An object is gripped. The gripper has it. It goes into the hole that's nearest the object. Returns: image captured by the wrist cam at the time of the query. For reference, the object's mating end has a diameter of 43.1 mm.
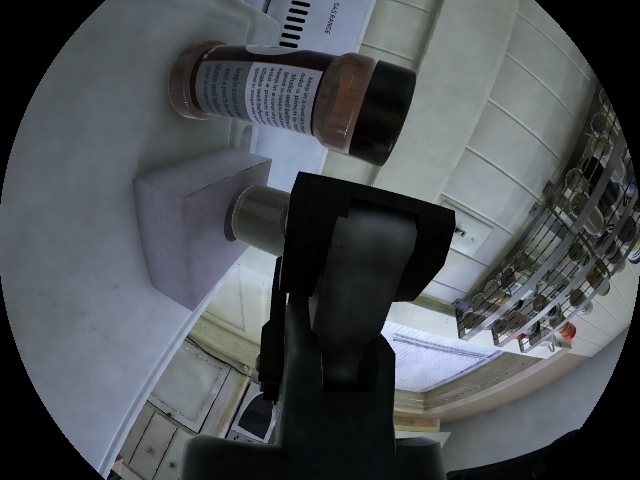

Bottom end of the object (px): (247, 212)
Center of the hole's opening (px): (240, 212)
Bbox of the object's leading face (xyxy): [230, 185, 261, 238]
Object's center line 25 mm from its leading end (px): (277, 222)
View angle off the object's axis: 59.9°
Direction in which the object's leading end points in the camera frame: [-0.93, -0.33, 0.17]
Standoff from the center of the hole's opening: 3.6 mm
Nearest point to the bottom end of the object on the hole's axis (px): (245, 214)
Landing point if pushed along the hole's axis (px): (243, 210)
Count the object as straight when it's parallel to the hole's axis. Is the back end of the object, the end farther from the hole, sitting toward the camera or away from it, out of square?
Toward the camera
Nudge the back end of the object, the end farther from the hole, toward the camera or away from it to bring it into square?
Away from it
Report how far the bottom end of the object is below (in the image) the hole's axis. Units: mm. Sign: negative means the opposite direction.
-2.0
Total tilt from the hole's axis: 8.3°
